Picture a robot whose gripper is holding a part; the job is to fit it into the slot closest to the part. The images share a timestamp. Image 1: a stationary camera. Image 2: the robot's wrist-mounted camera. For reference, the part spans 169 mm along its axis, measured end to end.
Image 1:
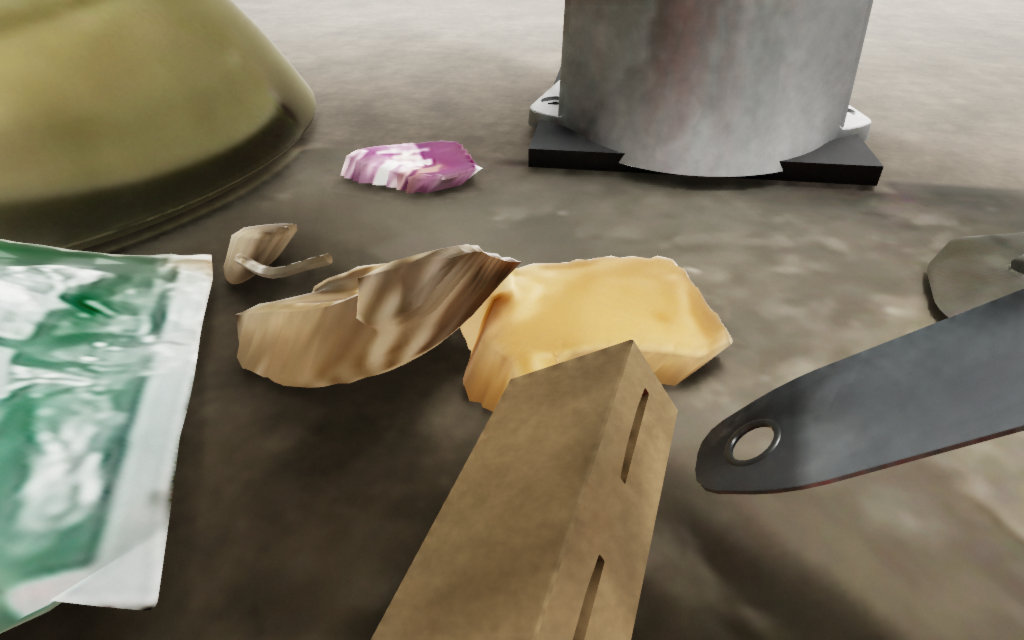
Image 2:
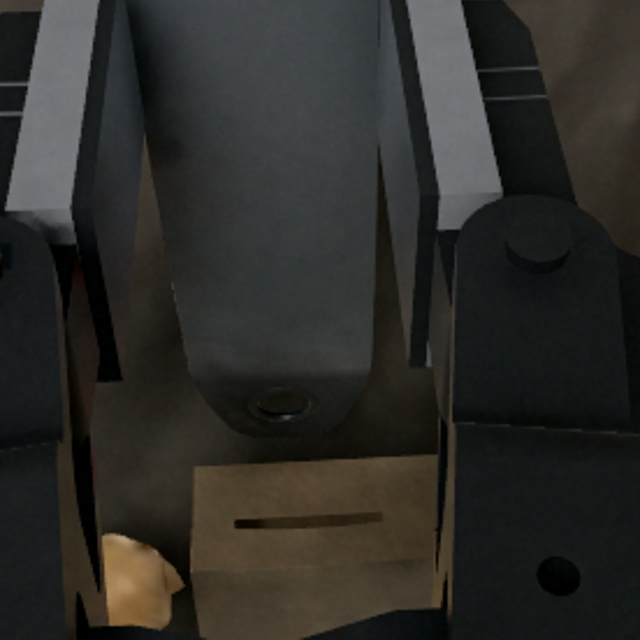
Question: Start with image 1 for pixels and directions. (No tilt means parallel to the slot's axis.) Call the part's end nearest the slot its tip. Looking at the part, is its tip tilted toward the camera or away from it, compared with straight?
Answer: away
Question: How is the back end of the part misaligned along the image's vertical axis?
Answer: Tilted up
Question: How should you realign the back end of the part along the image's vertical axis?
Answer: Tilt it down
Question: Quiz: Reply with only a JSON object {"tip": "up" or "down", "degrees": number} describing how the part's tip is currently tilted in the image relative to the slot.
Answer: {"tip": "down", "degrees": 7}
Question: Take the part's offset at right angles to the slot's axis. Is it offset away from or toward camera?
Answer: Away
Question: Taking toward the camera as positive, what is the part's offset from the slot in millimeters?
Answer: -10.2 mm
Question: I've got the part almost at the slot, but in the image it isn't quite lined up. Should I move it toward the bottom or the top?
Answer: top
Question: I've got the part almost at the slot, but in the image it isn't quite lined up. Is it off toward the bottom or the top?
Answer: bottom
